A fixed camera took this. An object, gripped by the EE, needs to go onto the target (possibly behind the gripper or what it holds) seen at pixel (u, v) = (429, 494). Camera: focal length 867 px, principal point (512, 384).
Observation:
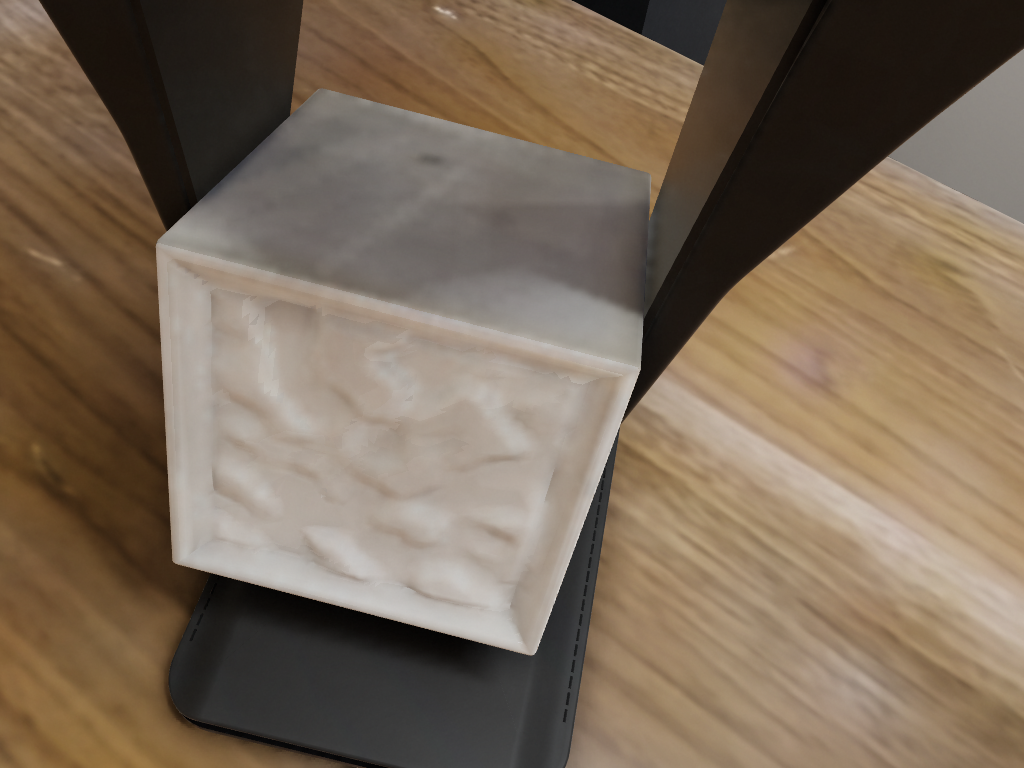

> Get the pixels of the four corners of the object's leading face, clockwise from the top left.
(300, 355), (570, 425), (534, 659), (170, 564)
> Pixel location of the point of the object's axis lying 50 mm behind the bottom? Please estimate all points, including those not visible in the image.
(446, 218)
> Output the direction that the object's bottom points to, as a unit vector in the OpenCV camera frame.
[-0.20, 0.77, 0.60]
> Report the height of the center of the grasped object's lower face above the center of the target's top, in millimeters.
10 mm
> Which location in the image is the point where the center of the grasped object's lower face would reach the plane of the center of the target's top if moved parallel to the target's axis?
(400, 512)
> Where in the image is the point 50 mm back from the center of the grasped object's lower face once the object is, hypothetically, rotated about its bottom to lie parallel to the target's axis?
(396, 280)
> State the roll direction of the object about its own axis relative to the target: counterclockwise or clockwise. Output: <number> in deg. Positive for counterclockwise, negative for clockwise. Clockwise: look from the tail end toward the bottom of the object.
+0.4
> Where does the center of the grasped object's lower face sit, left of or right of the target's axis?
Left
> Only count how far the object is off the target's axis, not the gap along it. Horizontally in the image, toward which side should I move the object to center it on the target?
The right.
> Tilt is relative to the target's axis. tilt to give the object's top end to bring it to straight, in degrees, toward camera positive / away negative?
+15.6°
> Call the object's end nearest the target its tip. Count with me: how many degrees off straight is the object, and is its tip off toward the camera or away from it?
15.6 degrees, toward the camera.
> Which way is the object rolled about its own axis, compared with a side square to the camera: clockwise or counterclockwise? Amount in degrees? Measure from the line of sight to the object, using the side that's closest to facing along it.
Clockwise, 7.6°
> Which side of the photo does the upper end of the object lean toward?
The right.
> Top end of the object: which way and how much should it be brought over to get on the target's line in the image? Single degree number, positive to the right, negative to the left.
-7.1°
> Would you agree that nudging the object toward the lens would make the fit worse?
Yes
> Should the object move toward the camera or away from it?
away
